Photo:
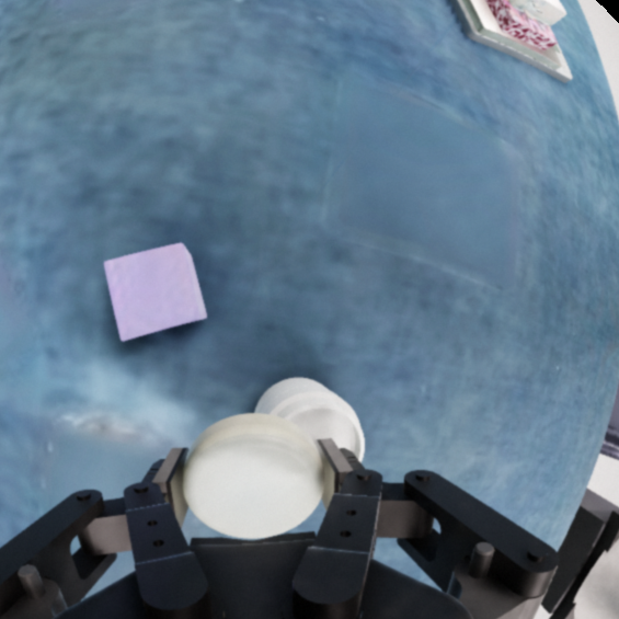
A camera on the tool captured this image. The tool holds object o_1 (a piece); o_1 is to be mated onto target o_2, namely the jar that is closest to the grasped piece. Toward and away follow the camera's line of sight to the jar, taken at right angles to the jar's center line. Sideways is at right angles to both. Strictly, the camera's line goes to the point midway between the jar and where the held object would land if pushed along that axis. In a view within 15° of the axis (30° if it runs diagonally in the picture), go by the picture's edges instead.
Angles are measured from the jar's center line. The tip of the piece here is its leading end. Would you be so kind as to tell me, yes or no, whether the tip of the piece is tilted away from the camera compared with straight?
No
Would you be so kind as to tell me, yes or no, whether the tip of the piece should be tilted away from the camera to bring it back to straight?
Yes
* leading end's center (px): [253, 472]
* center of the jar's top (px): [317, 453]
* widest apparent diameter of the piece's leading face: 135 px
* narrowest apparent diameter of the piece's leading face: 107 px
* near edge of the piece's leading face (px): [226, 417]
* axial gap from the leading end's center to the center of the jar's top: 7.7 mm
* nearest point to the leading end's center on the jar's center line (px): [321, 460]
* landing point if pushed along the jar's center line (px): [251, 464]
